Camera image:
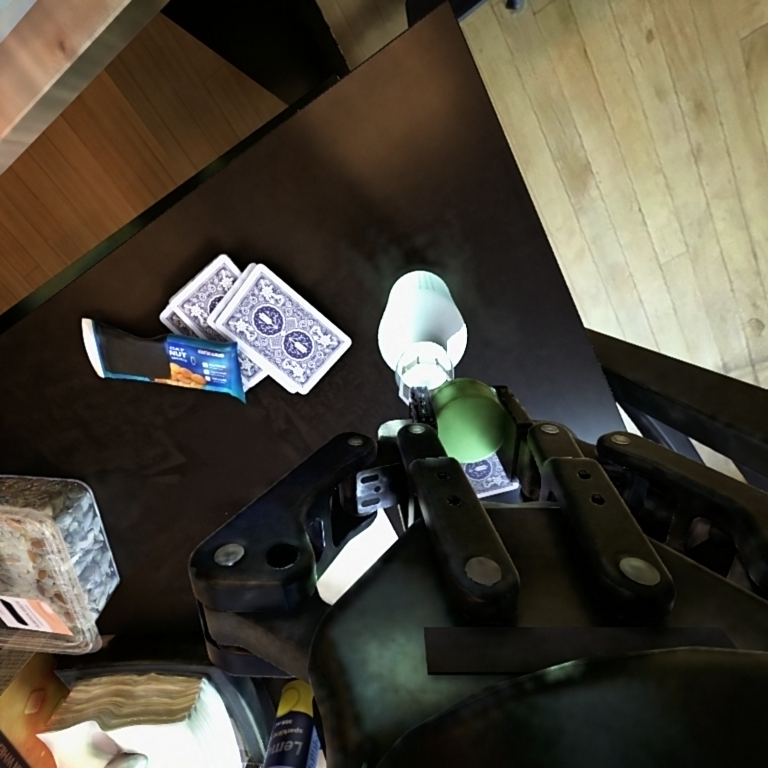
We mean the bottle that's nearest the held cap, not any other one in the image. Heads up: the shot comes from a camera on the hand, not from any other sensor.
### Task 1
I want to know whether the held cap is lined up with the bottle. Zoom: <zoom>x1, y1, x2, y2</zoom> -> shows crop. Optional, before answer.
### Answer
<zoom>330, 290, 540, 500</zoom>
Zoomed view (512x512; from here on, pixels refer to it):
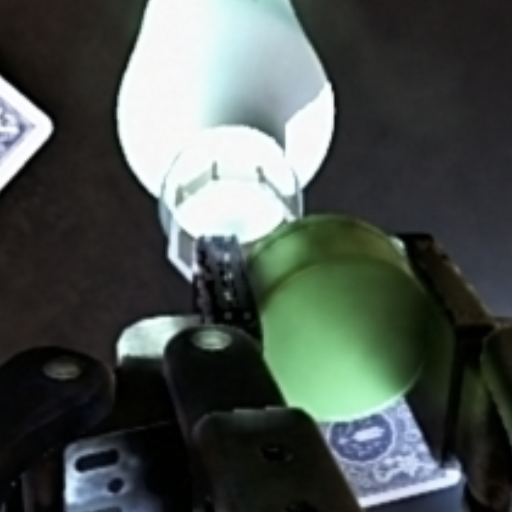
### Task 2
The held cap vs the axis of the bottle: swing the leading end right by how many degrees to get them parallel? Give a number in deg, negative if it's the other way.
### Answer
+4
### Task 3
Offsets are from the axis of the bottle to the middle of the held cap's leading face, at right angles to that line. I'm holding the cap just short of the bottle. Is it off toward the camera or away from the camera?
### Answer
It's off away from the camera.
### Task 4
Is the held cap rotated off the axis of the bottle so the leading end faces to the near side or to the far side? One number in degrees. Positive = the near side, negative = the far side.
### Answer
-2
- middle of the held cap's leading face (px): [321, 295]
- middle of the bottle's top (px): [232, 239]
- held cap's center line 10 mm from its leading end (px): [333, 324]
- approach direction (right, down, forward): [0.06, -0.41, 0.91]
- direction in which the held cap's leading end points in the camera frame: [0.00, -0.37, 0.93]
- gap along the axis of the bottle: 11.7 mm
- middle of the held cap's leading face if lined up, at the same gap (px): [234, 270]
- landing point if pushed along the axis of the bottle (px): [313, 263]
